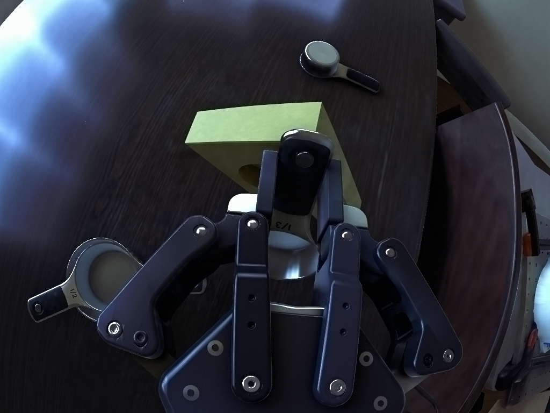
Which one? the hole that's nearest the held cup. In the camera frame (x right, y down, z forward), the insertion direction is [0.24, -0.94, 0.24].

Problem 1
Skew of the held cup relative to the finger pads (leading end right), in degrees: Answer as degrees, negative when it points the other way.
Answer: +6
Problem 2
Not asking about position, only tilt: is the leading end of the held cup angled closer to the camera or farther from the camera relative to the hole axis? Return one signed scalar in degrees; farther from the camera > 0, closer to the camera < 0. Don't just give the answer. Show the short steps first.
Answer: If it were straight, the held cup would be seen about 80° from end-on
It's seen about 52° from end-on
Its rear end leans 80 - 52 = 28° closer to the camera, so its leading end points farther from the camera
So: +28
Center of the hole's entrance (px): (277, 182)
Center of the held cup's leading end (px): (282, 227)
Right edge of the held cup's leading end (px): (319, 235)
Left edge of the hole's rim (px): (238, 172)
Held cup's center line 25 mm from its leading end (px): (277, 255)
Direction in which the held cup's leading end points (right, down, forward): [0.17, -0.73, 0.67]
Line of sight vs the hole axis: 71°
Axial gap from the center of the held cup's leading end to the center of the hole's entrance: 33.6 mm
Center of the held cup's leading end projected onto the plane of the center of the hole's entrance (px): (292, 185)
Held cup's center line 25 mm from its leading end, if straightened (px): (274, 259)
